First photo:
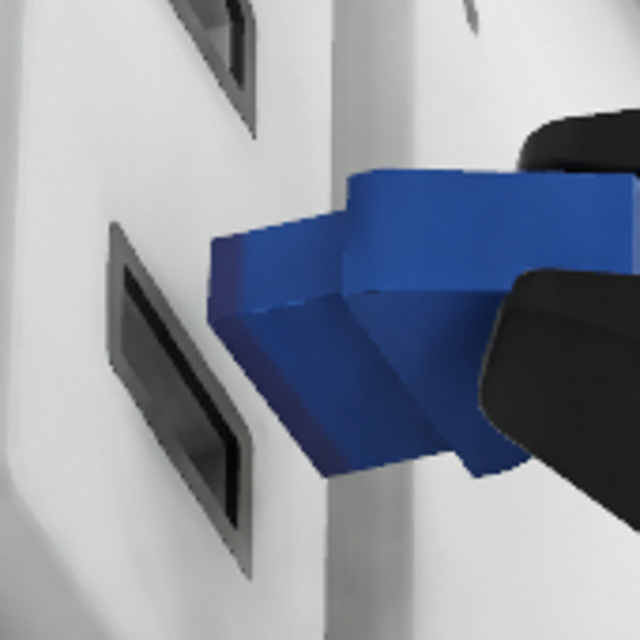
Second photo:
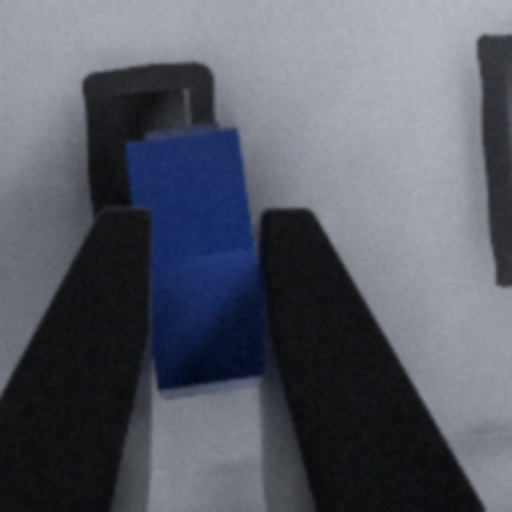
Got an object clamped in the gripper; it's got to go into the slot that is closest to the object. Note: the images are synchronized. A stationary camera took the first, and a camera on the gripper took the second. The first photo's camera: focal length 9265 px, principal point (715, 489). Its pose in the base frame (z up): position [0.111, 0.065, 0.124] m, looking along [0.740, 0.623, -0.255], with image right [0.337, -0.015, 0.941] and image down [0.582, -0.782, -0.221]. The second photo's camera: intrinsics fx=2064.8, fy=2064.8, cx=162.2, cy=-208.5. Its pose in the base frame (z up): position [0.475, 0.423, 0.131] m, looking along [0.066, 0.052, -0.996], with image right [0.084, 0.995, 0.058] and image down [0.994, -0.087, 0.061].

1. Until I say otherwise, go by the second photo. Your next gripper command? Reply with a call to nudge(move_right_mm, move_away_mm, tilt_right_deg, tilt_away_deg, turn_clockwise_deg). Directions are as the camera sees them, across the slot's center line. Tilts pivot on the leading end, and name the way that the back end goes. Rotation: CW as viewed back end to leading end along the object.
nudge(-2.8, -2.4, 3, 2, 4)
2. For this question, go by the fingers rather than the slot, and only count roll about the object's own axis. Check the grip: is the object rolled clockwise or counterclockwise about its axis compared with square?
counterclockwise
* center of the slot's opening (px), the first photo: (180, 398)
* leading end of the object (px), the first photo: (267, 360)
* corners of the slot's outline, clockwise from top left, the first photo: (122, 258), (240, 443), (238, 536), (119, 352)
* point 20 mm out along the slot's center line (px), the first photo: (480, 326)
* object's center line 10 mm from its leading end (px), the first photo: (414, 328)
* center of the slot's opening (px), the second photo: (157, 196)
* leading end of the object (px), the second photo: (197, 229)
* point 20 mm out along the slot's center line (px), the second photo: (171, 260)
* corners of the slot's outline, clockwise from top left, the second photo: (106, 94), (189, 86), (207, 298), (125, 306)
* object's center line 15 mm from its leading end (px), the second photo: (201, 276)
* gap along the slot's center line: 5.0 mm
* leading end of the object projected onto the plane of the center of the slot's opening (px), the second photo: (193, 214)
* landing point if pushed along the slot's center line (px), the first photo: (193, 377)
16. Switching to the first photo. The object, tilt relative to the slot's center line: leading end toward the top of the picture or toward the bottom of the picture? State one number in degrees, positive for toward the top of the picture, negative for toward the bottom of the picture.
+1.4
